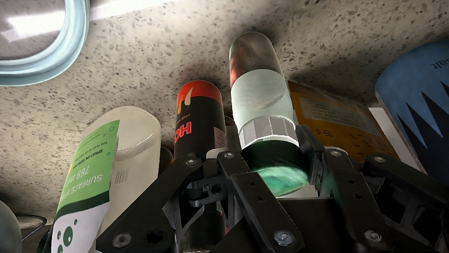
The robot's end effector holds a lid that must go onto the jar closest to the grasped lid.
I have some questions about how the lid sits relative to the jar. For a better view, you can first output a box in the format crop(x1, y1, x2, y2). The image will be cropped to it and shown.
crop(210, 110, 330, 230)
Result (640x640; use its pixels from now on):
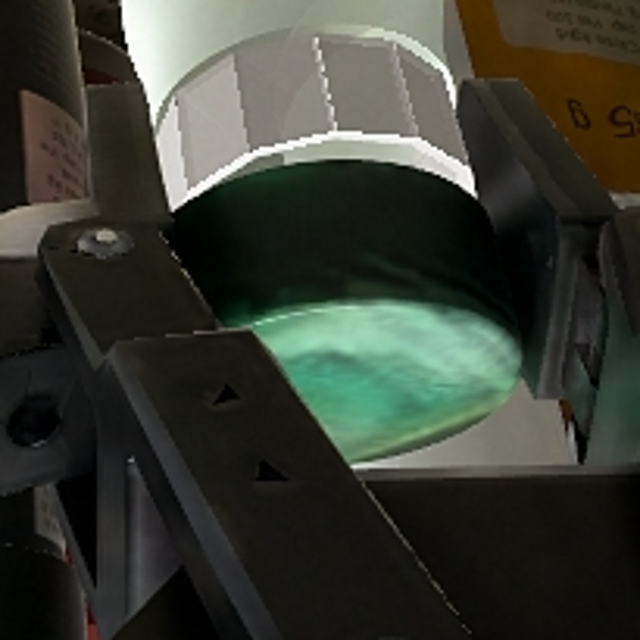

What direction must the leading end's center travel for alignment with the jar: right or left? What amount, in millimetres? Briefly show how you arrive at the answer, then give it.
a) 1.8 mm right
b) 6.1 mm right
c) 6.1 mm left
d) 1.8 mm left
Leading end at (313,259), jar at (322,224)
Gap along the axis ≈ 2.8 mm
Pushed straight on, it lands at (309,238)
Its miss has a component of 15.6 px left
Scale that way ≈ 8.64 px/mm
Offset = 15.6 / 8.64 = 1.8 mm
Final answer: a

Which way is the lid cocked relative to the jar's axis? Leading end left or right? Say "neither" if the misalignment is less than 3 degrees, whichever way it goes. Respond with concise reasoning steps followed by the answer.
Leading end at (313,259)
10 mm back along its center line: (326,336)
If it were straight, that would be at (328,335)
The difference has a component of 2.4 px left
At about 9.01 px/mm, that's 2.4 / 9.01 = 0.3 mm
Its back end leans asin(0.3 / 10) = 2° that way, so its leading end points right
Final answer: neither

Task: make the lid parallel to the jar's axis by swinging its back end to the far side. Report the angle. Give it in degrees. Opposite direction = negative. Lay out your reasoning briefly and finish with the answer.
Leading end at (313,259)
10 mm back along its center line: (326,336)
If it were straight, that would be at (328,335)
The difference has a component of 0.2 px to the far side
At about 4.25 px/mm, that's 0.2 / 4.25 = 0.0 mm
Its back end leans asin(0.0 / 10) = 0° that way
Final answer: 0

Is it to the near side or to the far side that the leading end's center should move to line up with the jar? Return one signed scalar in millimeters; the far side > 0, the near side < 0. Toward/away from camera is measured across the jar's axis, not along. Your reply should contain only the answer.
-2.6

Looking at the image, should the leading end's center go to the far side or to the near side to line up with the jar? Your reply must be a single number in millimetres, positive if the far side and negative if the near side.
-2.6
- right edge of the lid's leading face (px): (497,231)
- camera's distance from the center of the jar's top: 16.6 cm
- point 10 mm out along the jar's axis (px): (337,299)
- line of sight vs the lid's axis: 59 degrees
